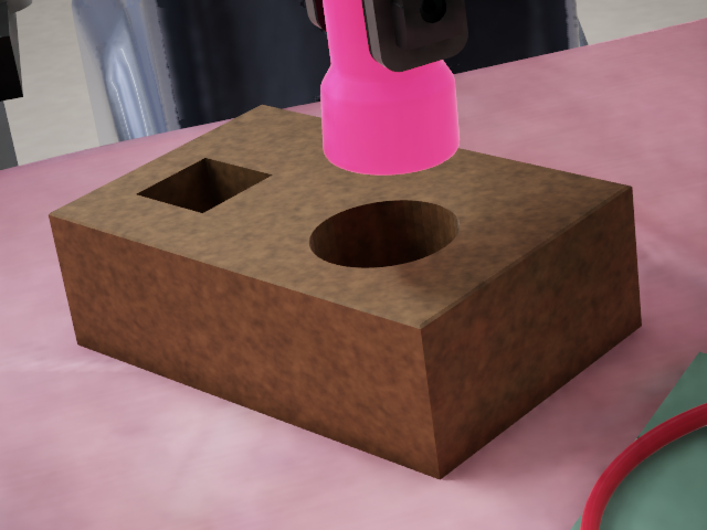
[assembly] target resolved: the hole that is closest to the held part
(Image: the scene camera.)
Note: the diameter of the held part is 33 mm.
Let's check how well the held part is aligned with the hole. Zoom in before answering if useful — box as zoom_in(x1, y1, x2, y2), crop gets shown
zoom_in(200, 0, 630, 430)
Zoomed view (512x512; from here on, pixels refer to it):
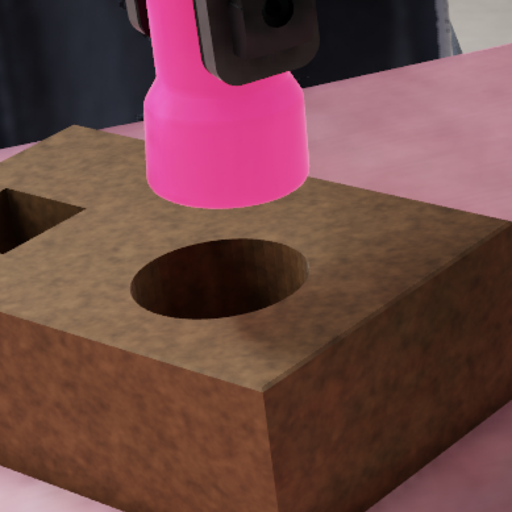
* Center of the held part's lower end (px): (228,182)
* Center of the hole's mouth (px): (219,277)
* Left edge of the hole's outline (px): (129,289)
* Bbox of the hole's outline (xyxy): [129, 238, 309, 319]
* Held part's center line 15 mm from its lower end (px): (224,112)
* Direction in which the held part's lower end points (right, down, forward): [0.07, 0.91, 0.41]
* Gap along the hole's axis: 28 mm
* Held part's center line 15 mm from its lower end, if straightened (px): (219,113)
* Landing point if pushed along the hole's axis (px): (244,305)
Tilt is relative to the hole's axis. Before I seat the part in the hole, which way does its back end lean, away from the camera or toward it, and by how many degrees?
Away from the camera, by 2 degrees.
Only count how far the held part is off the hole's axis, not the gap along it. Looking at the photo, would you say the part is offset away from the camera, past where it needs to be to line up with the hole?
No
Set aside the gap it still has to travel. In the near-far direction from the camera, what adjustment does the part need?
Move it farther from the camera.
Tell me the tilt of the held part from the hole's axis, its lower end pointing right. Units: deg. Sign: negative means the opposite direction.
-4
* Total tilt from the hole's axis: 4°
